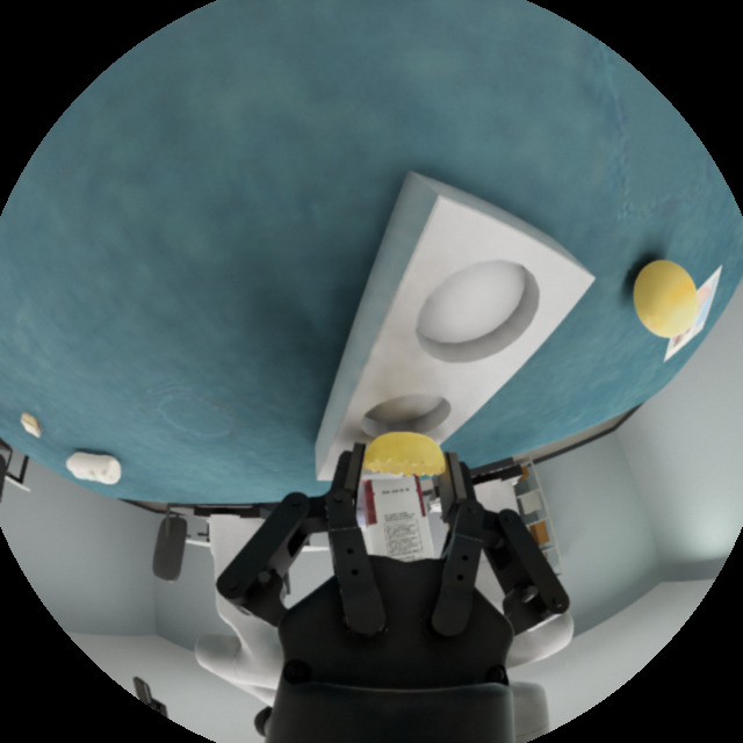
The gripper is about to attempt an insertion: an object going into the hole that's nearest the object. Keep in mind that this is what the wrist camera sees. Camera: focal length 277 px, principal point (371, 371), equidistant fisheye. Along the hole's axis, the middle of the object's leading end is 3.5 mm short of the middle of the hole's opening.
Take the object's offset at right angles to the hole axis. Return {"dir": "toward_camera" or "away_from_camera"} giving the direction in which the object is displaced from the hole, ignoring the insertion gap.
{"dir": "away_from_camera"}
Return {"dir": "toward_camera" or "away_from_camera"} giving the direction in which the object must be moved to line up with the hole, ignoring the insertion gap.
{"dir": "toward_camera"}
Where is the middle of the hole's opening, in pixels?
(406, 419)
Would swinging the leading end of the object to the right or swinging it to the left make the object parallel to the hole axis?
Left
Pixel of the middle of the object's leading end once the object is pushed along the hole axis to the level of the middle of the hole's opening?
(405, 432)
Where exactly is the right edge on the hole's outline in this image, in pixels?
(451, 409)
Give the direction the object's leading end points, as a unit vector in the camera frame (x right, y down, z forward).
[0.11, -0.87, 0.47]
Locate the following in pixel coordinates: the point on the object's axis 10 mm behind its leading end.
(404, 454)
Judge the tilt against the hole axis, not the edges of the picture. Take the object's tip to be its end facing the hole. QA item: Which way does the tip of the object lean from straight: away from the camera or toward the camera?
The tip leans 7° toward the camera.
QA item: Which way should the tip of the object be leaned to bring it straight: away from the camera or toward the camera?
The tip should be leaned 7° away from the camera.
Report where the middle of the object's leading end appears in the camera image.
(406, 437)
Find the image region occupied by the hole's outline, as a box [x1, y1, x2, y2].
[360, 393, 451, 439]
